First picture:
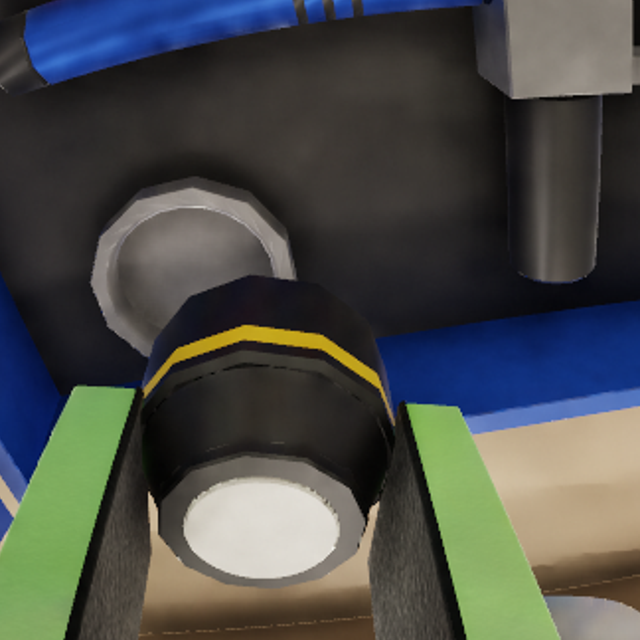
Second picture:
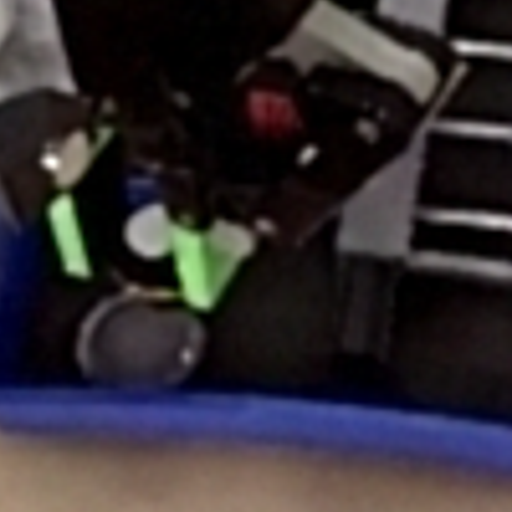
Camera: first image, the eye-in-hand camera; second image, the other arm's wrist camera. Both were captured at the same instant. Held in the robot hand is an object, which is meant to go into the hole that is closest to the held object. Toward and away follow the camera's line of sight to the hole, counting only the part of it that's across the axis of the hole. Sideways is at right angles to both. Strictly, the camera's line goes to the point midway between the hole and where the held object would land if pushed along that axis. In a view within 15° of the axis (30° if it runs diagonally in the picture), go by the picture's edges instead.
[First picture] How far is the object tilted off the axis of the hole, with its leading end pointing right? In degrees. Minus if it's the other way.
+1

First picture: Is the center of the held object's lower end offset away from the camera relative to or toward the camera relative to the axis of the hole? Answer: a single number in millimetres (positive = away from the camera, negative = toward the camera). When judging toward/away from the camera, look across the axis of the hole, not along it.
-13.3
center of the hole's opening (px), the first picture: (192, 285)
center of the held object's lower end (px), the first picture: (267, 374)
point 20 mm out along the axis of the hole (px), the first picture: (179, 346)
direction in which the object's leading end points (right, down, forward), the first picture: [-0.04, -0.67, 0.74]
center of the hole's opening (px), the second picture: (139, 342)
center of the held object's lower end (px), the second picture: (174, 267)
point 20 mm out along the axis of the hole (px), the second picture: (126, 319)
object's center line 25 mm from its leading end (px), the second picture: (155, 229)
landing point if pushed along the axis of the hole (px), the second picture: (196, 320)
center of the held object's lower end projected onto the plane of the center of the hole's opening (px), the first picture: (269, 228)
